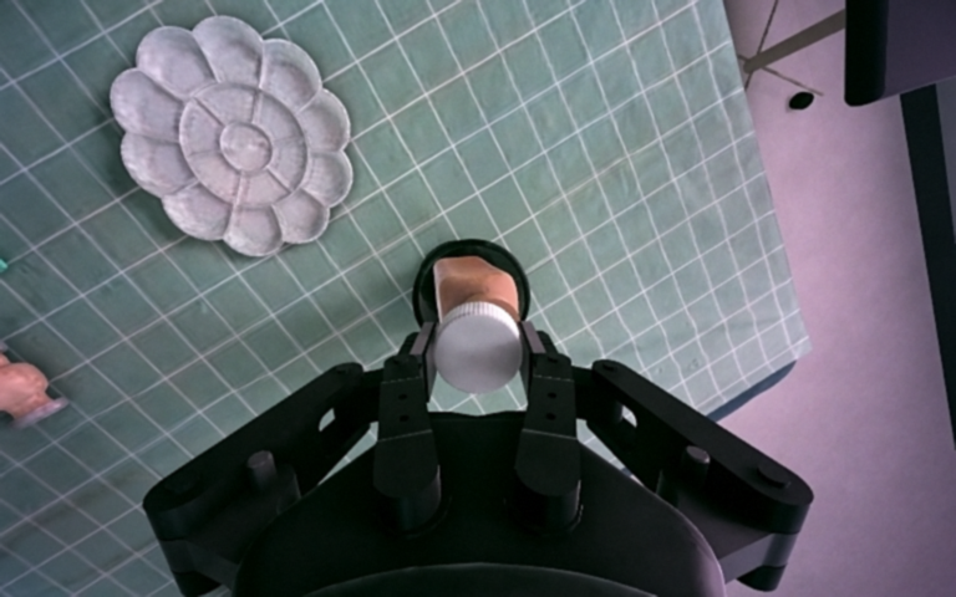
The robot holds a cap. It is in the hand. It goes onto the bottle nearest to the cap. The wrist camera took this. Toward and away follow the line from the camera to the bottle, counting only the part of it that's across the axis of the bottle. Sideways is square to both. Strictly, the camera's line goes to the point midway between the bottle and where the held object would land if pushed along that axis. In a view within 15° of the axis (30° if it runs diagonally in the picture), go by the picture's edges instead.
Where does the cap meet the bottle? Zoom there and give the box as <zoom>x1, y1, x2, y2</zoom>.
<zoom>400, 260, 570, 430</zoom>
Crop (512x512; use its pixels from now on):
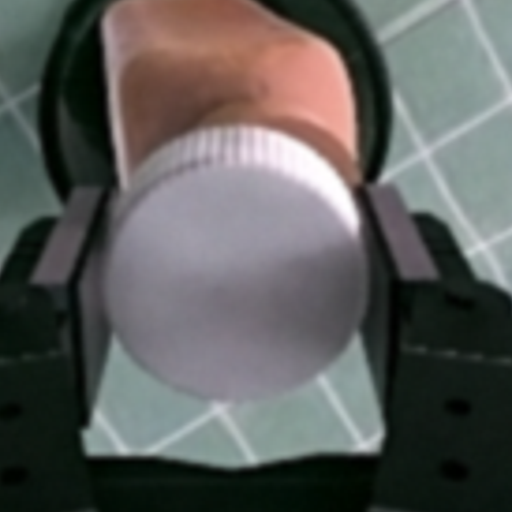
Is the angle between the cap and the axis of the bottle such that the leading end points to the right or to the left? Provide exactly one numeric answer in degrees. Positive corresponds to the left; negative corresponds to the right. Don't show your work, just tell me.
-10
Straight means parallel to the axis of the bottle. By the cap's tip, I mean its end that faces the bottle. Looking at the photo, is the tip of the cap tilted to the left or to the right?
To the right.
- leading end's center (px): (234, 243)
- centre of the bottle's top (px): (273, 209)
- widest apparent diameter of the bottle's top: 193 px
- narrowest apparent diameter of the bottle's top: 179 px
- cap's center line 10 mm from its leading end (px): (234, 270)
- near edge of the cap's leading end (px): (175, 137)
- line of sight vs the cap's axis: 25°
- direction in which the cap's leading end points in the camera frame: [0.00, -0.29, 0.96]
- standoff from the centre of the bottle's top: 15.1 mm
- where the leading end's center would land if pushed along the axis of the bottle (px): (221, 214)
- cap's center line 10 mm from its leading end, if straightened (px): (245, 266)
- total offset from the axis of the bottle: 9.6 mm
